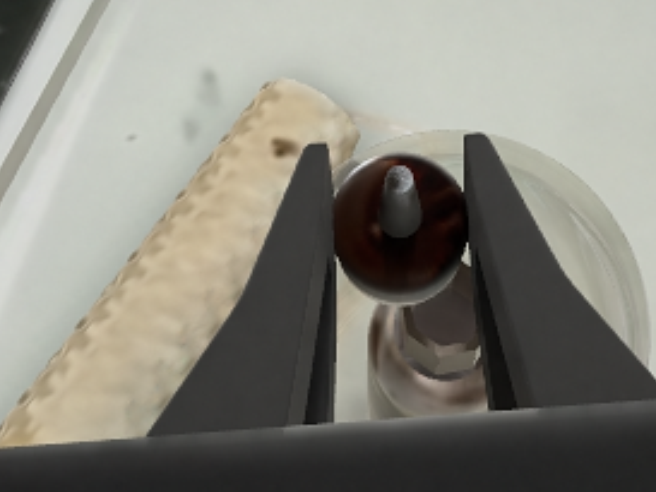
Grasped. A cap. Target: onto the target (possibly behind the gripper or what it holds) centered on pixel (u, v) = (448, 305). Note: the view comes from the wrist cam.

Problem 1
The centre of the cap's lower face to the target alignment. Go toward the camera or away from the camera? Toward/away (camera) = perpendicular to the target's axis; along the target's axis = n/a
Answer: toward

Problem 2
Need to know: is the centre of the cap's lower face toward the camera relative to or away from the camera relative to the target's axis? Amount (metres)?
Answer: away, 0.0057 m

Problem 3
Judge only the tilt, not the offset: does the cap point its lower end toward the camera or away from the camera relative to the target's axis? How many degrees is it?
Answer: away, 12°

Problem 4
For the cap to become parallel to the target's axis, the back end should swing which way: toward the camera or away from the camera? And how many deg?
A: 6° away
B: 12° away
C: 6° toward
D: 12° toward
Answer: B
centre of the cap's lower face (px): [400, 237]
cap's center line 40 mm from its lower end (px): [399, 183]
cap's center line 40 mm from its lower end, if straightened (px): [405, 116]
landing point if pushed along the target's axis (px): [399, 264]
